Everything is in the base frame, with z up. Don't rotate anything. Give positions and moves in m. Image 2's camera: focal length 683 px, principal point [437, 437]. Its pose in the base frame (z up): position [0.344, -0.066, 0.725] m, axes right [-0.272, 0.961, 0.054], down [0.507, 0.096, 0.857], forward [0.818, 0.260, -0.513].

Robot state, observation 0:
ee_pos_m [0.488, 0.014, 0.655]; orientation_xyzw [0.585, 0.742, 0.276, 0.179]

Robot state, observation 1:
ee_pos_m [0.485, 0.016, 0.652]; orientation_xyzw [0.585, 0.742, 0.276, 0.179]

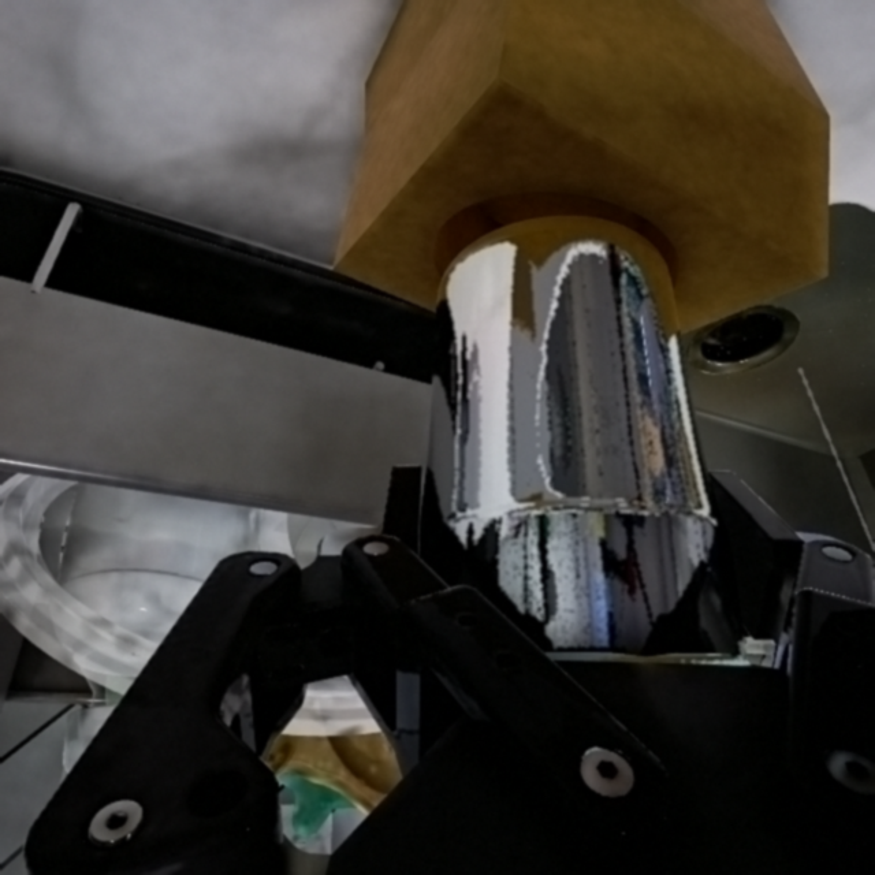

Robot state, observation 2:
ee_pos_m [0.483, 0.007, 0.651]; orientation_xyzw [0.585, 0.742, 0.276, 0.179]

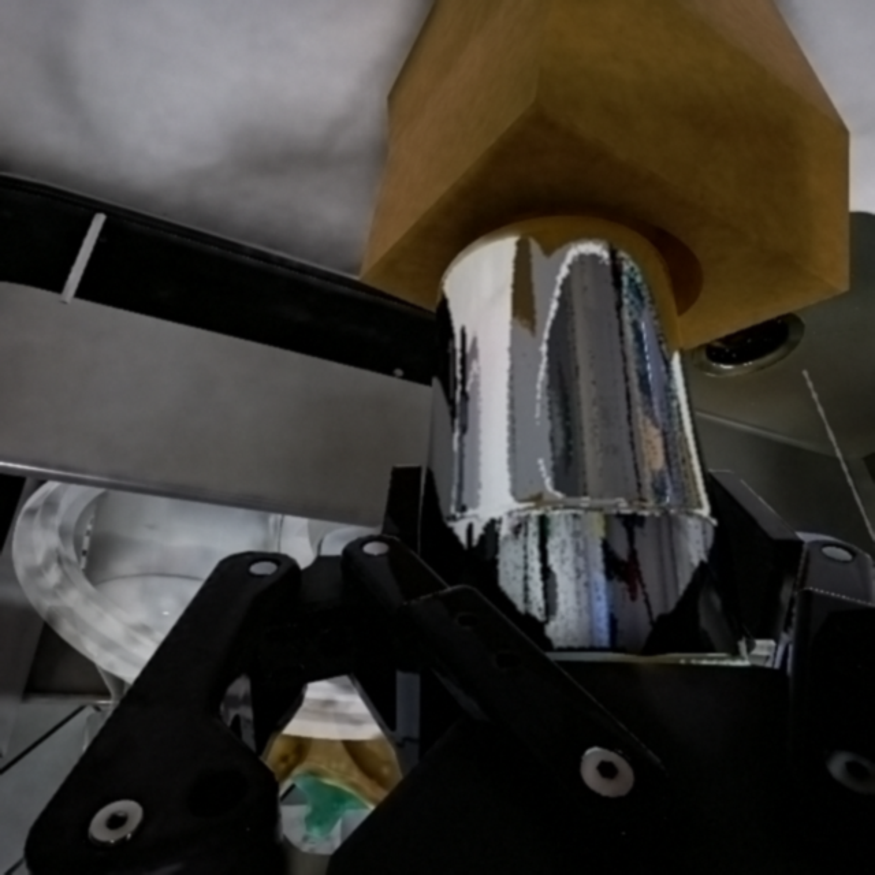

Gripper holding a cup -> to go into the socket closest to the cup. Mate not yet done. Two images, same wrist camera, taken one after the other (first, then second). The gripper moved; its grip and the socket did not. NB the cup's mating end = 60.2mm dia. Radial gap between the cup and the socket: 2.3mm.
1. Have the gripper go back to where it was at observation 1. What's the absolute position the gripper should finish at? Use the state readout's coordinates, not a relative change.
[0.485, 0.016, 0.652]

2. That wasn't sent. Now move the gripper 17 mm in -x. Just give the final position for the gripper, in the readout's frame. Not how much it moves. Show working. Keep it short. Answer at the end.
Now at [0.483, 0.007, 0.651]
Move by [-0.017, 0.000, 0.000]
x: 0.483 - 0.017 = 0.466
y: 0.007 + 0.000 = 0.007
z: 0.651 + 0.000 = 0.651
=> [0.466, 0.007, 0.651]
